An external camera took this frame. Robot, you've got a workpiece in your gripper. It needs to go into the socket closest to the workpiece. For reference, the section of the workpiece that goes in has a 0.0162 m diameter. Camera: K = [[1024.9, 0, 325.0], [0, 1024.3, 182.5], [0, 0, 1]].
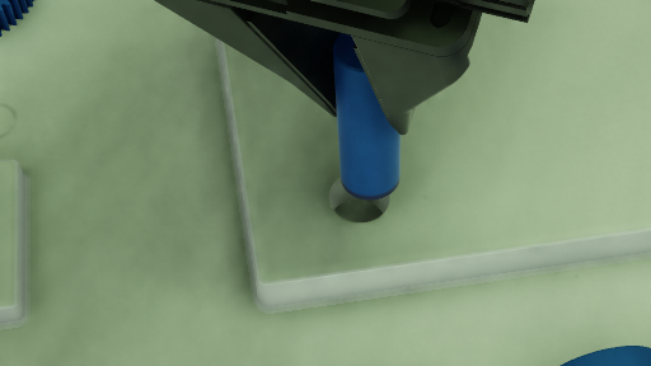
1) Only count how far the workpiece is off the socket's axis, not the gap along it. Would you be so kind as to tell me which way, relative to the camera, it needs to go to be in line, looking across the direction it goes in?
Away from the camera

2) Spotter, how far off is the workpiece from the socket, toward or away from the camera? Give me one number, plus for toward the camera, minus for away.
+1 mm

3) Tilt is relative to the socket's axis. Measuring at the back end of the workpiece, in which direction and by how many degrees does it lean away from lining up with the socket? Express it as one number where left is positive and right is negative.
+4°

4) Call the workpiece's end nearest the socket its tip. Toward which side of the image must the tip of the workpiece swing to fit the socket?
Left

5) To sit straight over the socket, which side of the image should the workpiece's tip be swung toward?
Left

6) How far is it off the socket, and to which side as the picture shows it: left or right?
3 mm to the right

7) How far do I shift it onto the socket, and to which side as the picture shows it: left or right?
3 mm to the left

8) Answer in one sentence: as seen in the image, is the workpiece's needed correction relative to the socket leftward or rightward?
Its needed correction is leftward.

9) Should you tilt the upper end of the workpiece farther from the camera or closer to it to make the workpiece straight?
closer
